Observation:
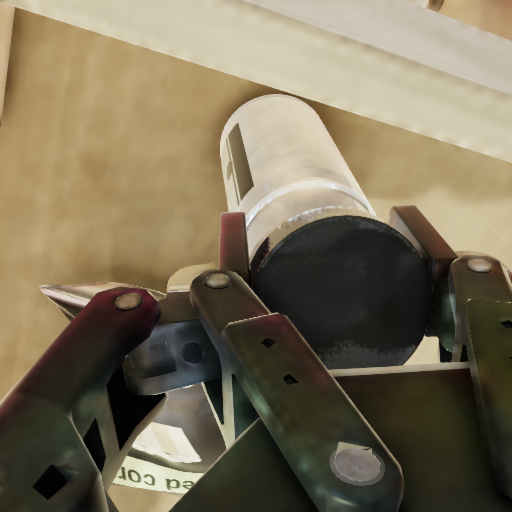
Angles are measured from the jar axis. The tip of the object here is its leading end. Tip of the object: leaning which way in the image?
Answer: Left
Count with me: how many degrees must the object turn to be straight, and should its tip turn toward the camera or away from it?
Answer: 17.5 degrees, toward the camera.
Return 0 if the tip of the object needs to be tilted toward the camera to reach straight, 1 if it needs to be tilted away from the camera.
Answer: 0
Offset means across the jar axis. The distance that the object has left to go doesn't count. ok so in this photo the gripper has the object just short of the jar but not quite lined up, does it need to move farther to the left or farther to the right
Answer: farther to the left
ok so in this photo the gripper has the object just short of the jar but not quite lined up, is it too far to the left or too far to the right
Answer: too far to the right
